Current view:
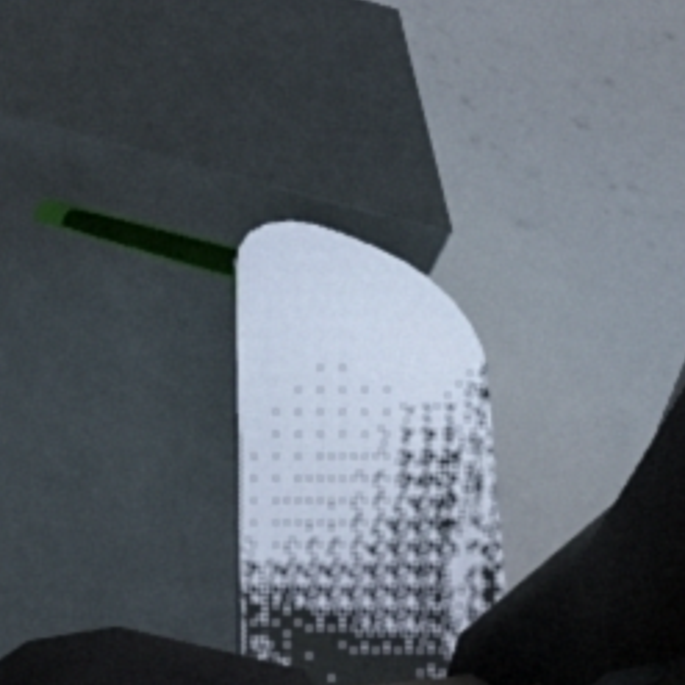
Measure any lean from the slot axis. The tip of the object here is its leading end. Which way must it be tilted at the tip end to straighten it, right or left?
left
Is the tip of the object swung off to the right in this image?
Yes.
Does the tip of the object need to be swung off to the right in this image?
No.
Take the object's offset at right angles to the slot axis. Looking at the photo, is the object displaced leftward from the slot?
No
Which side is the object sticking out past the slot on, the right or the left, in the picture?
right
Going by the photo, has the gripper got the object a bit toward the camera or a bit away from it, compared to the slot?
A bit toward the camera, 5.6 mm.
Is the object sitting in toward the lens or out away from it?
in
